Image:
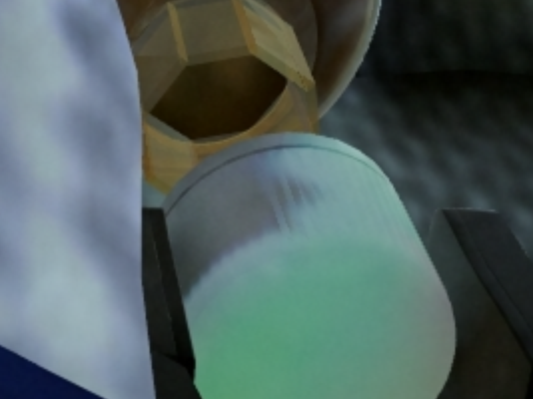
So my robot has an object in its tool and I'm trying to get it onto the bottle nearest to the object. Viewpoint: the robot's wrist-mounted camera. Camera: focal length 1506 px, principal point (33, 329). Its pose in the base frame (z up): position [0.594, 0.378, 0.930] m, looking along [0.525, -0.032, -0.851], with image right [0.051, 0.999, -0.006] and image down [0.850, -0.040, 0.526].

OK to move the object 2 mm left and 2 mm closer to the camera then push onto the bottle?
No. Tilt the object's back end 4 degrees closer to the camera, pivoting on its leading end. Then make that move, and guide it straight on.
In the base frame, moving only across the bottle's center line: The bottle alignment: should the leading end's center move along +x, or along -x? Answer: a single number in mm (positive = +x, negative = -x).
-2
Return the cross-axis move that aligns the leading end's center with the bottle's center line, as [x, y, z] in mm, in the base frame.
[-1.6, -2.4, 0.0]
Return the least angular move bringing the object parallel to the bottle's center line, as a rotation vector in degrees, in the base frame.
[0, -4, 0]
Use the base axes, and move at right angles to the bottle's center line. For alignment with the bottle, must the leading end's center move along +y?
no
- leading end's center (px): (273, 247)
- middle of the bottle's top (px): (228, 133)
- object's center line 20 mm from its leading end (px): (298, 347)
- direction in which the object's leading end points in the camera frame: [0.00, -0.58, 0.82]
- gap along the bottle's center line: 29 mm
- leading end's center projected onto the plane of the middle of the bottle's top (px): (245, 144)
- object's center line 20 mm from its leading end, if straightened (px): (298, 337)
